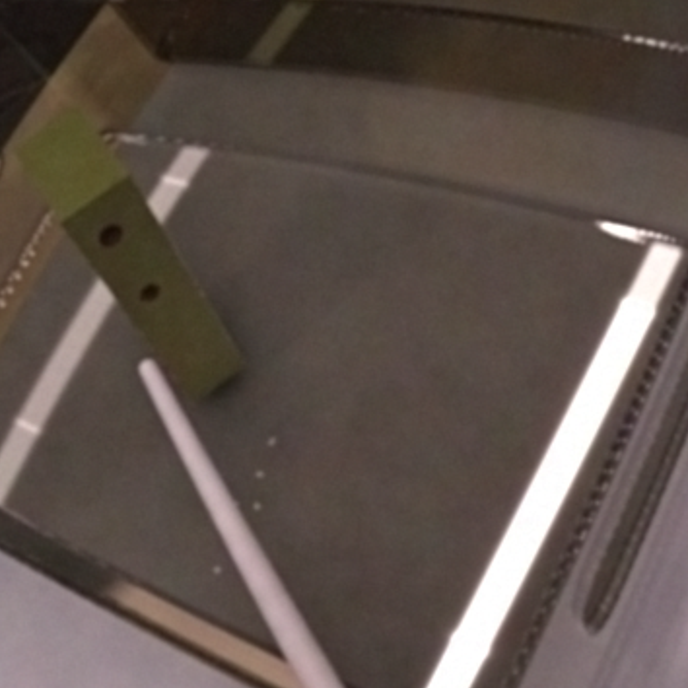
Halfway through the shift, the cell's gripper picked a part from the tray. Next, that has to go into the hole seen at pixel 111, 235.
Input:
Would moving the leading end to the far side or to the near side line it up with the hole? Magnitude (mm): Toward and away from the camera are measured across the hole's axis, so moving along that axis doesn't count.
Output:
11.1 mm to the near side
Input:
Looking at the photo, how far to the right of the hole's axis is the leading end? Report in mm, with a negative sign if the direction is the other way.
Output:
-9.8
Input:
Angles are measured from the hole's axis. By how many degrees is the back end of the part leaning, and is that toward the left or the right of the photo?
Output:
3.1°, toward the left.
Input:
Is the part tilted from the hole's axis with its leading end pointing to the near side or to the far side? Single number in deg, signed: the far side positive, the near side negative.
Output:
9.6
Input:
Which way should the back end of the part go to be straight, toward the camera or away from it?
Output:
Away from the camera, by 9.6°.
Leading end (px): (146, 365)
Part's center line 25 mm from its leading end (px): (181, 431)
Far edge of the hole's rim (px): (116, 244)
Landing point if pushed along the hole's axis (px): (96, 287)
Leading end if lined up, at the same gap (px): (164, 312)
